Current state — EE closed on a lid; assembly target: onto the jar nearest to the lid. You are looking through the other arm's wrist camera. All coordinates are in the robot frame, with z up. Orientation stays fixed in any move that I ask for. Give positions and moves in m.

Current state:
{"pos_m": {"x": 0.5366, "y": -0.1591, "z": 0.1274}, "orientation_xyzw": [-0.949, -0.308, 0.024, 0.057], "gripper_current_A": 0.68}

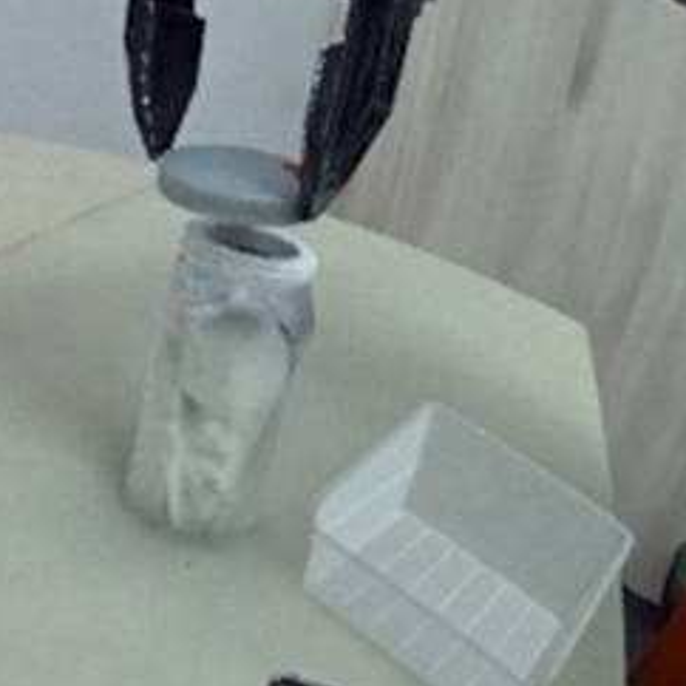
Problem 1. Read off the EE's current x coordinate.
0.5366 m
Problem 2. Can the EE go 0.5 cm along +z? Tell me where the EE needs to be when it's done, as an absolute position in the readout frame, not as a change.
{"x": 0.5366, "y": -0.1591, "z": 0.1324}
